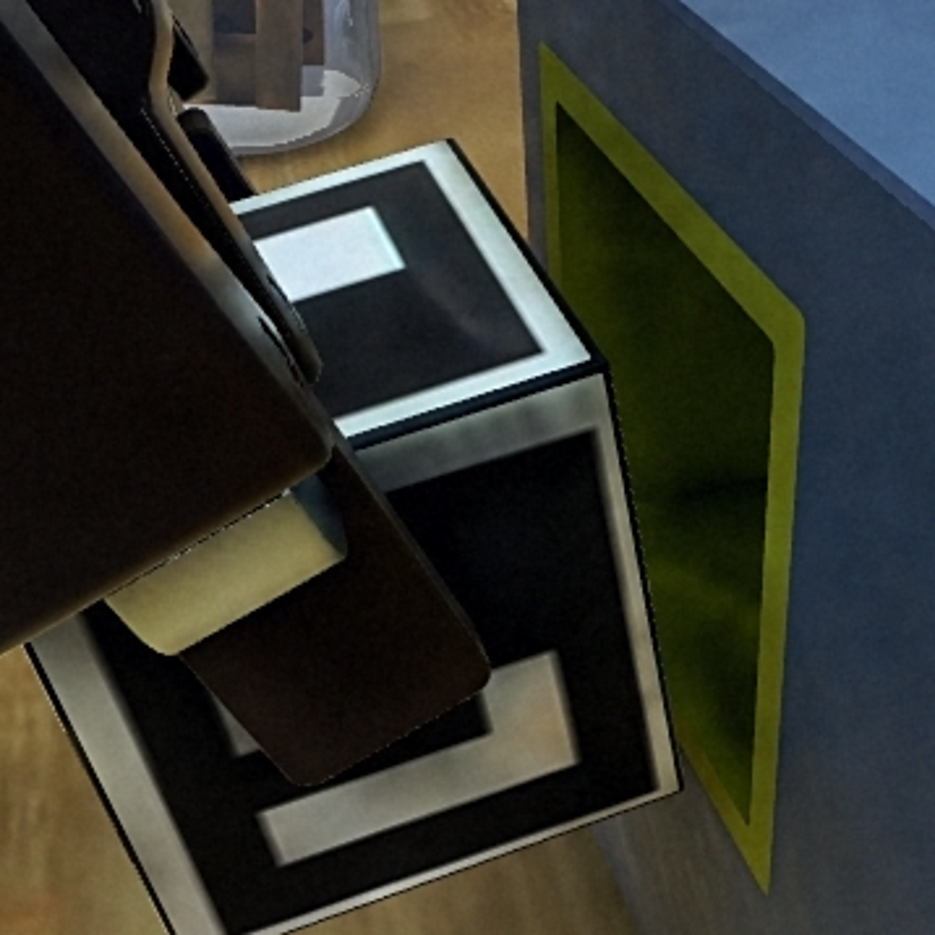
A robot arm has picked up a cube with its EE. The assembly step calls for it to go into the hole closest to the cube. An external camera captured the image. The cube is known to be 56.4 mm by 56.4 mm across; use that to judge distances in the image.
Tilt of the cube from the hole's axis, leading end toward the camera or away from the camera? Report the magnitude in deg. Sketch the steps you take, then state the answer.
If it were straight, the cube would be seen about 76° from end-on
It's seen about 81° from end-on
Its rear end leans 81 - 76 = 5° away from the camera, so its leading end points toward the camera
Final answer: 5° toward
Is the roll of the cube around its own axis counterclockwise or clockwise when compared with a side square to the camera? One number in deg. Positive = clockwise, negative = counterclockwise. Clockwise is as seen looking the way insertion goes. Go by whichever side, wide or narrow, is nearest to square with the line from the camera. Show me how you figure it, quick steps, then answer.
Across its leading end, its midline runs from (521, 230) to (605, 637)
Square to the camera, that would run from (489, 213) to (645, 690)
So it's rolled about 35° clockwise
Final answer: 35
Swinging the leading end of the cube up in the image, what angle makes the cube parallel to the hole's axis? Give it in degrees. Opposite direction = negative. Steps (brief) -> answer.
Leading end at (567, 453)
50 mm back along its center line: (133, 594)
If it were straight, that would be at (117, 549)
The difference has a component of 47.9 px down in the image
At about 9.37 px/mm, that's 47.9 / 9.37 = 5.1 mm
Its rear end leans asin(5.1 / 50) = 6° that way, so its leading end points up in the image
Final answer: -6
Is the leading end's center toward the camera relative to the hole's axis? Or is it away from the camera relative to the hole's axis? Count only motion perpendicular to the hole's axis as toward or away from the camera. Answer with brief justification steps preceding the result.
Leading end at (567, 453), hole at (648, 452)
Gap along the axis ≈ 6.9 mm
Pushed straight in, it lands at (625, 440)
Its miss has a component of 20.7 px away from the camera
Scale that way ≈ 2.62 px/mm
Offset = 20.7 / 2.62 = 7.9 mm
Final answer: away
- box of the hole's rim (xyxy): [554, 97, 775, 830]
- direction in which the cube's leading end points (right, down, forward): [0.94, -0.31, 0.14]
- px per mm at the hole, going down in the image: 9.2
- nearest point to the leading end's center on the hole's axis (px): (589, 465)
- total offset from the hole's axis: 8.1 mm
